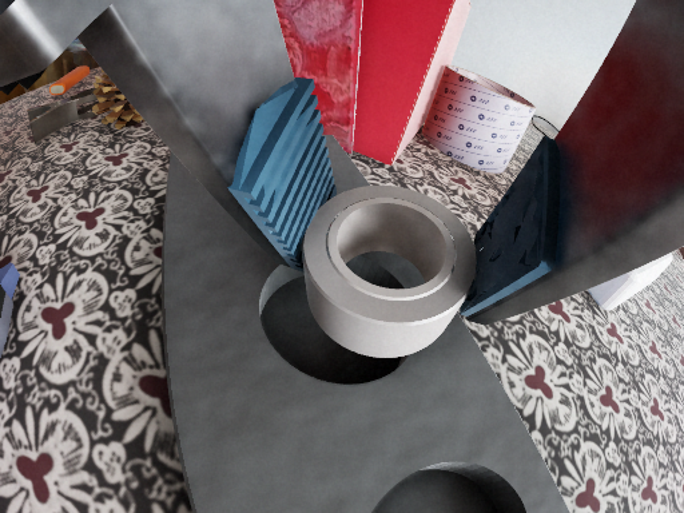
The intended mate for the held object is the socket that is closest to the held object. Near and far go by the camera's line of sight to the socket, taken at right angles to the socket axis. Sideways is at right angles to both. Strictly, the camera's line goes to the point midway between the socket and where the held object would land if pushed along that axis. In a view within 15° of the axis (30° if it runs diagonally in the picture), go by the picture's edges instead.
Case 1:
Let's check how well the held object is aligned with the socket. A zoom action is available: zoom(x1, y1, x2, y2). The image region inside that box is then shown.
zoom(130, 93, 550, 513)
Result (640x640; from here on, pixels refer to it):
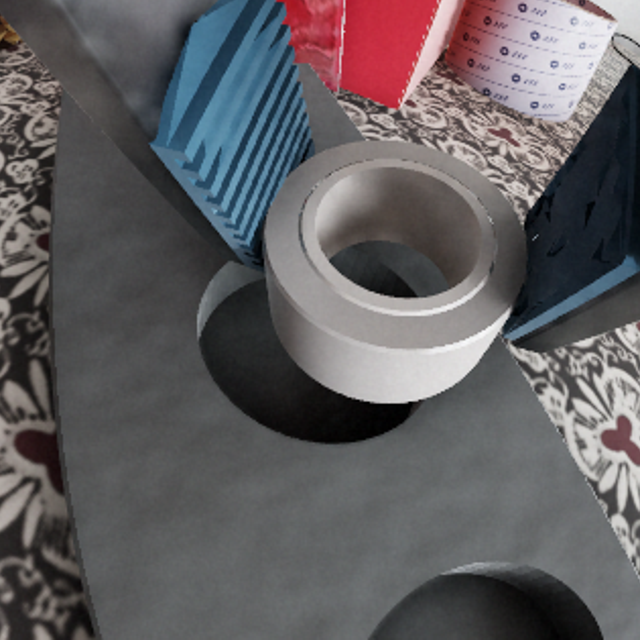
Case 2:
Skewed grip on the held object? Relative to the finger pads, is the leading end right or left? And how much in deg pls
0.0°
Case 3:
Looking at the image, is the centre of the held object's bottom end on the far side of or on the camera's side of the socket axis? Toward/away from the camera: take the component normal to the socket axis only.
Far side
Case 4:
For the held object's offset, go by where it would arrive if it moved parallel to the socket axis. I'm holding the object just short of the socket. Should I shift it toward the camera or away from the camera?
I should shift it toward the camera.
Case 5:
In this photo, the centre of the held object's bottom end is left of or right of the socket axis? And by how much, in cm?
Right, 0.8 cm
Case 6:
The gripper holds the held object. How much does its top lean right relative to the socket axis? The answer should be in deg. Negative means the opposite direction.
-7.5
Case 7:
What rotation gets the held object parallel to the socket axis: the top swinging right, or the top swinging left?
Right
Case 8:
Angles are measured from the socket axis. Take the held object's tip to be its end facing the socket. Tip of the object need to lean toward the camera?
Yes
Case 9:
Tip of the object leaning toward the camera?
No
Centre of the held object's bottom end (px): (384, 295)
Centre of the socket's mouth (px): (322, 327)
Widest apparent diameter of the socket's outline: 246 px
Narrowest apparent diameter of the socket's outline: 197 px
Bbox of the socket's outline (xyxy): [197, 238, 437, 443]
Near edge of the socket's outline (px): (271, 430)
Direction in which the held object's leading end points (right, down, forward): [-0.03, 0.61, 0.79]
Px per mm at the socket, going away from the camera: 4.5
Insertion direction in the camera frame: [-0.21, 0.69, 0.69]
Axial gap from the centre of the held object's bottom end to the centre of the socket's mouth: 0.7 cm
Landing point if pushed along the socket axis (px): (373, 318)
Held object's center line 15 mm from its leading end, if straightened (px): (413, 234)
